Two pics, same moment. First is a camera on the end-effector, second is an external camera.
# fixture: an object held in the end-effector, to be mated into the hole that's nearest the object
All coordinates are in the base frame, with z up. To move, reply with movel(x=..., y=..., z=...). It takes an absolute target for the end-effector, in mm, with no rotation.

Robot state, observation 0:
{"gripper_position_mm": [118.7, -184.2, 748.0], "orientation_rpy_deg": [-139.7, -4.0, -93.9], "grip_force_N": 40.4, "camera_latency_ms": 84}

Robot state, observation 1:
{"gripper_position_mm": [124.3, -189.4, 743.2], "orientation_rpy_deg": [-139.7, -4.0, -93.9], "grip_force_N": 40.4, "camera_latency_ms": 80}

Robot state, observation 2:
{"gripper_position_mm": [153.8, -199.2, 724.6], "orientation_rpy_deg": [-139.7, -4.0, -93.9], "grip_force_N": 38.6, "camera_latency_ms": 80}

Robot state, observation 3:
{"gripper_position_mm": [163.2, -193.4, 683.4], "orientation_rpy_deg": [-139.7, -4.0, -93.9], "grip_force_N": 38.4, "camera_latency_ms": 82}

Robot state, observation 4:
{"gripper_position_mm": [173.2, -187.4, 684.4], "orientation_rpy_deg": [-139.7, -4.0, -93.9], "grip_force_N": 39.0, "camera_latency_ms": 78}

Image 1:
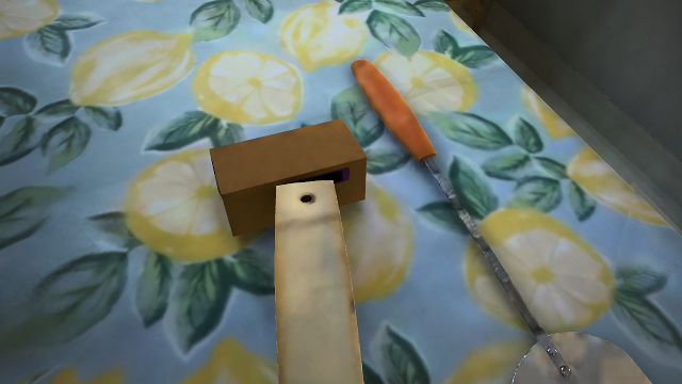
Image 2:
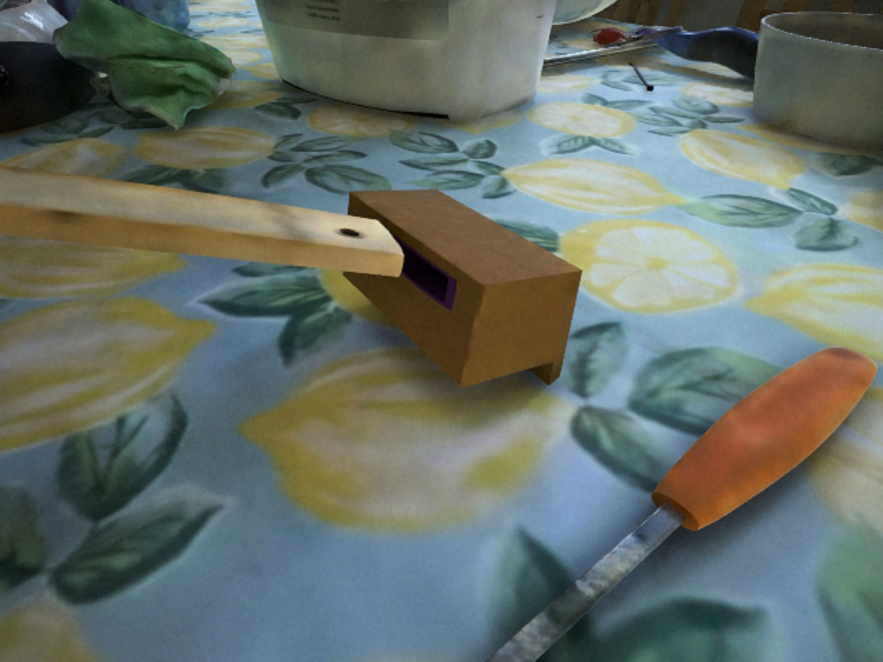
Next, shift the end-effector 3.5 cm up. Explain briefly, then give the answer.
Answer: Now at [173.2, -187.4, 684.4]
Move by [0.0, 0.0, 35.0]
x: 173.2 + 0.0 = 173.2
y: -187.4 + 0.0 = -187.4
z: 684.4 + 35.0 = 719.4
=> movel(x=173.2, y=-187.4, z=719.4)
